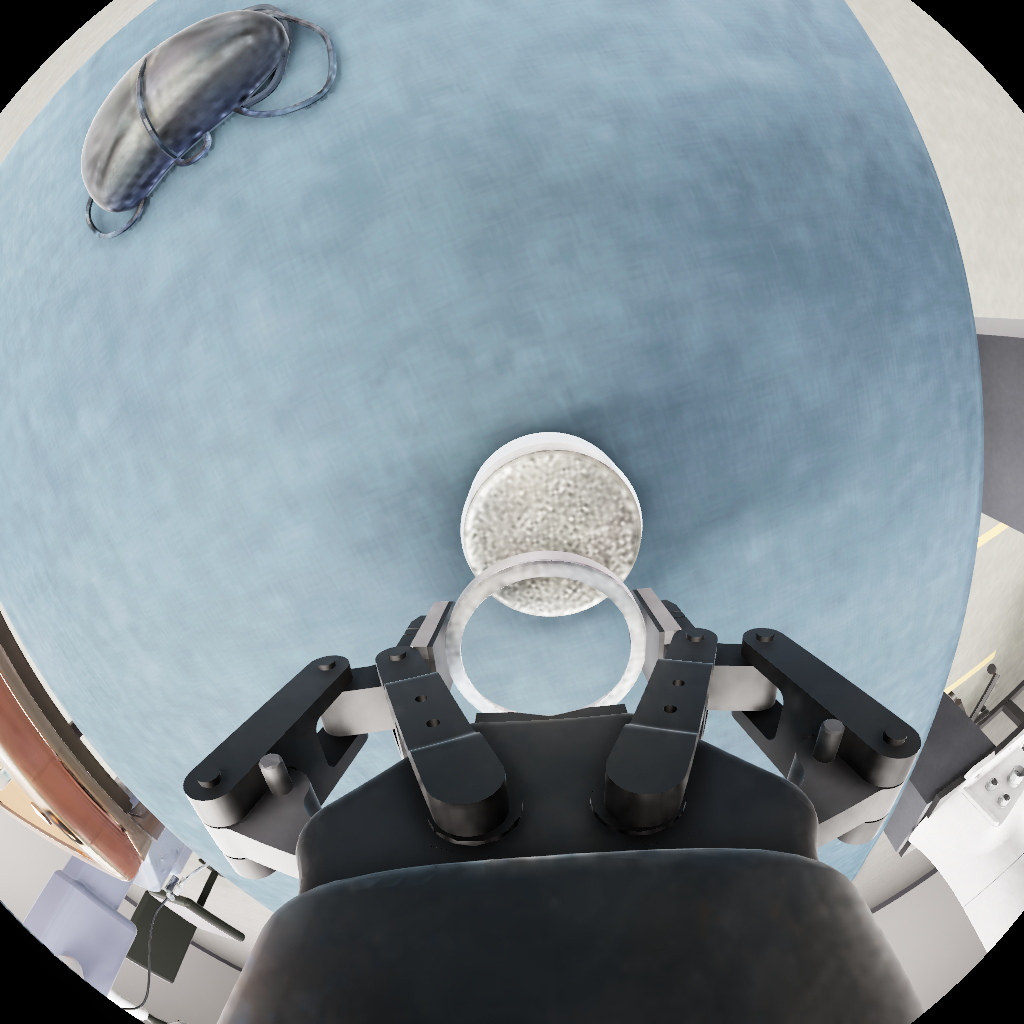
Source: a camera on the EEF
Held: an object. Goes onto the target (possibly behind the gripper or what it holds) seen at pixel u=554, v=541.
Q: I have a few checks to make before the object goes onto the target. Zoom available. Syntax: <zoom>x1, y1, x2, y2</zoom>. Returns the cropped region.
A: <zoom>250, 350, 730, 830</zoom>
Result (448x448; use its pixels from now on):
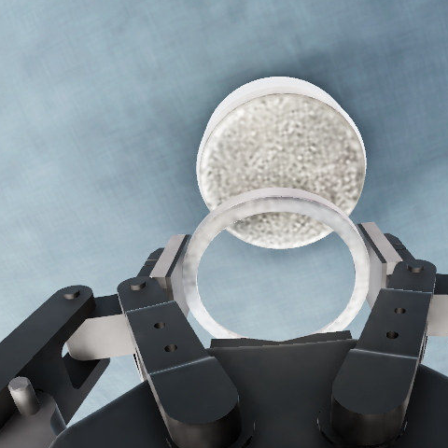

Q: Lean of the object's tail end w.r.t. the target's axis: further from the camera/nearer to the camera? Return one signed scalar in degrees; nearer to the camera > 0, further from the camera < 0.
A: 5

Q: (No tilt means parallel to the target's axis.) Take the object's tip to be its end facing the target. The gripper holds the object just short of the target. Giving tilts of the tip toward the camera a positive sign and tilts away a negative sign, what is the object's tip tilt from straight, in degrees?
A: -5°

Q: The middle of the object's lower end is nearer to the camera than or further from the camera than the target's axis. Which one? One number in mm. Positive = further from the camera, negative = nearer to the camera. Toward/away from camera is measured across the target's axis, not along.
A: 30.5

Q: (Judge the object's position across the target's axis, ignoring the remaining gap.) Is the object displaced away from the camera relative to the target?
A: Yes

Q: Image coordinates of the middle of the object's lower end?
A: (276, 273)

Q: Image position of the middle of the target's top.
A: (283, 178)

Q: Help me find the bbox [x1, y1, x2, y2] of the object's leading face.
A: [185, 187, 365, 342]

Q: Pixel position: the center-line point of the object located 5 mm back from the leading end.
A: (276, 280)

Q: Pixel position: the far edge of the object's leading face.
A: (285, 341)

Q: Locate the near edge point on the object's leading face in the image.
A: (264, 187)

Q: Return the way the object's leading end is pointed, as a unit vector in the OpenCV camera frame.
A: [0.03, -0.24, 0.97]

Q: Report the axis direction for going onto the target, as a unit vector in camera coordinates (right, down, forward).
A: [0.01, -0.32, 0.95]

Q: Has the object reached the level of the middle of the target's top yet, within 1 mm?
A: No

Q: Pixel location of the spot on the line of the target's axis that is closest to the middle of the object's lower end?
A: (286, 190)

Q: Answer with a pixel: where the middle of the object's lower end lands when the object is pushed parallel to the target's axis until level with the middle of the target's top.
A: (274, 258)
